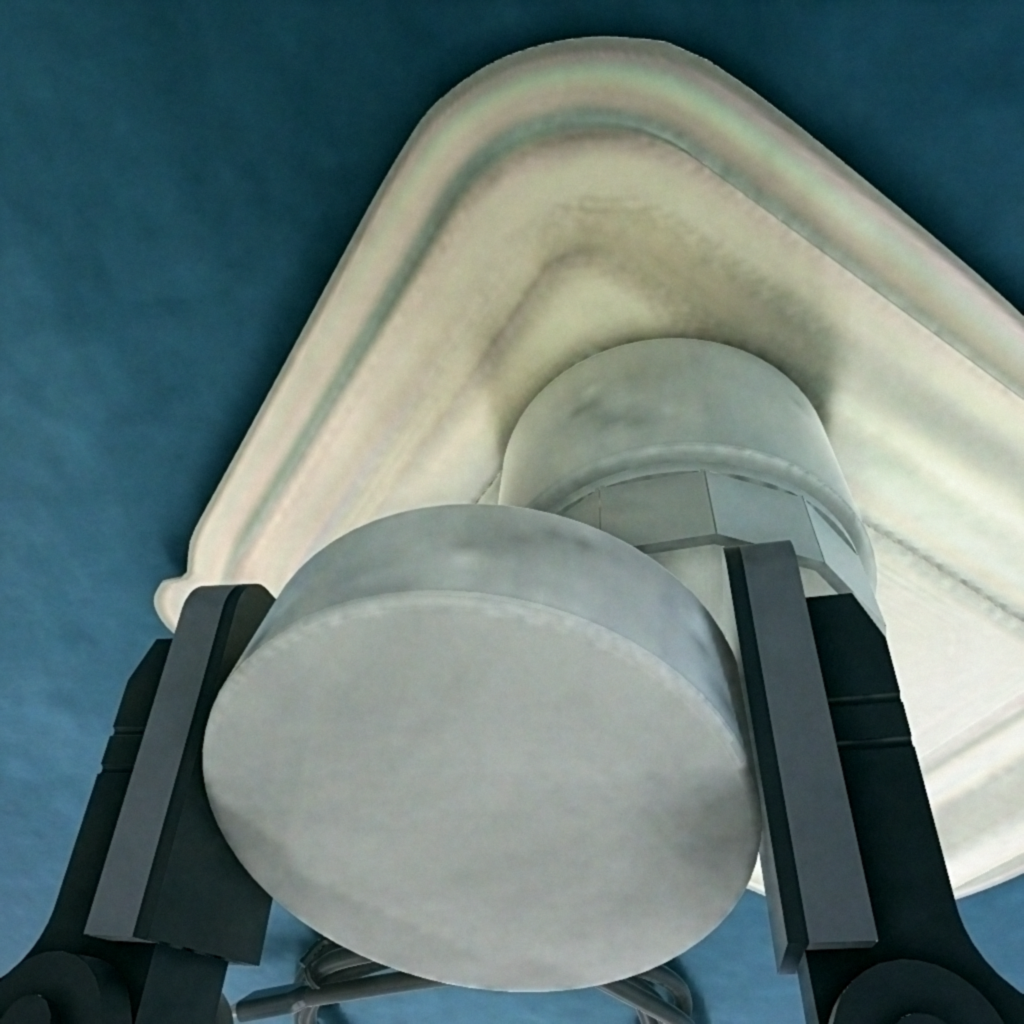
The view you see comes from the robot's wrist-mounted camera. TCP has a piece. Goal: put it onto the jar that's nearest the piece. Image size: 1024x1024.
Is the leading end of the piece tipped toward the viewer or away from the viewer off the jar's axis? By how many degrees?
away, 7°
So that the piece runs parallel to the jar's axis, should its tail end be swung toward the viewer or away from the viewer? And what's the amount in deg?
away, 7°
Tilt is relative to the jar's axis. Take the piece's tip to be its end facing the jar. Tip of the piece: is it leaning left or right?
Right.
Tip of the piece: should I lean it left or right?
Left.
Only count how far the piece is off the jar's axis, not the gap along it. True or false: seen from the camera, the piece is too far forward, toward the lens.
True
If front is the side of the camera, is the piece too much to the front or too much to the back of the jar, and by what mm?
Too much to the front, 6.9 mm.
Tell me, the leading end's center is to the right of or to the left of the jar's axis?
left
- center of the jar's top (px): [687, 687]
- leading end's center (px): [496, 710]
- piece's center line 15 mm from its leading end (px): [473, 819]
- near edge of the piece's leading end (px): [477, 499]
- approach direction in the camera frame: [0.06, -0.60, 0.80]
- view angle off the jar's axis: 49°
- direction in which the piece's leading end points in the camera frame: [0.13, -0.50, 0.85]
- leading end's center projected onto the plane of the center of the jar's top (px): [502, 649]
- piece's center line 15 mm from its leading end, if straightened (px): [485, 831]
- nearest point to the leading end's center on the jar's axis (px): [695, 750]
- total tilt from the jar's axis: 8°
